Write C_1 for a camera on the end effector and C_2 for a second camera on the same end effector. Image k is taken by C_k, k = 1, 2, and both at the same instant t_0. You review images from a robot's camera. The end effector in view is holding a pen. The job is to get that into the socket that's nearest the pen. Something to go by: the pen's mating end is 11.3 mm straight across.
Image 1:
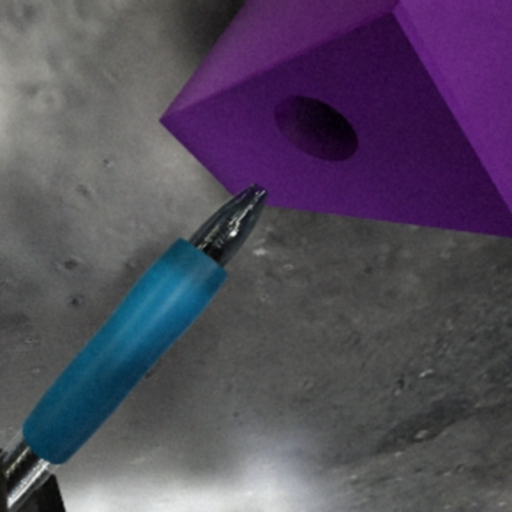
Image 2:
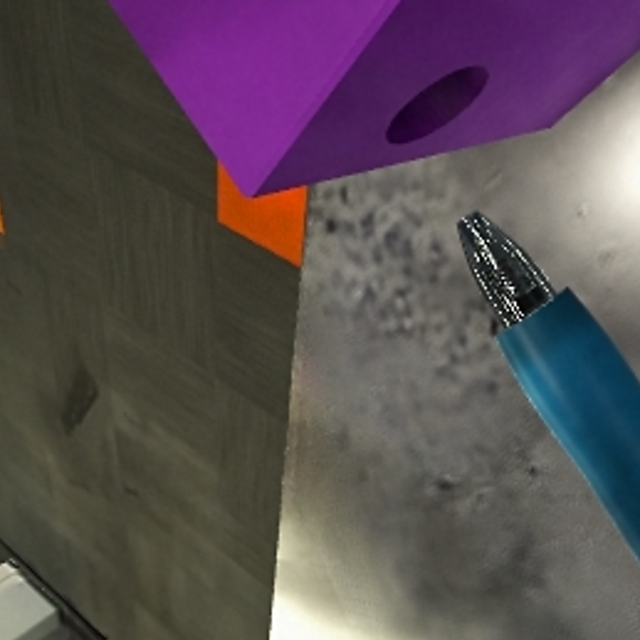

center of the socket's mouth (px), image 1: (313,130)
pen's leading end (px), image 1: (260,189)
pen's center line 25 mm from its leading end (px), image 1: (150,319)
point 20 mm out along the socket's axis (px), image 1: (220,238)
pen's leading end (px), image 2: (467,217)
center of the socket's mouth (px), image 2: (438,107)
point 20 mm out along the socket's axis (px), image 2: (540,256)
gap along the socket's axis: 12 mm
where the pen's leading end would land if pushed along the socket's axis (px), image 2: (402,123)
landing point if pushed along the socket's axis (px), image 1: (325,114)
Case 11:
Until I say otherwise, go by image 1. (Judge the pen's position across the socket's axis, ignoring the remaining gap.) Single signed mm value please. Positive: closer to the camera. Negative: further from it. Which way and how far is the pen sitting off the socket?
5
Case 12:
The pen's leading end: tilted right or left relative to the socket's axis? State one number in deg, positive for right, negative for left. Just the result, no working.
-1
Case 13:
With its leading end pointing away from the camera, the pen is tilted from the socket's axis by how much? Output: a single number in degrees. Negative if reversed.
0
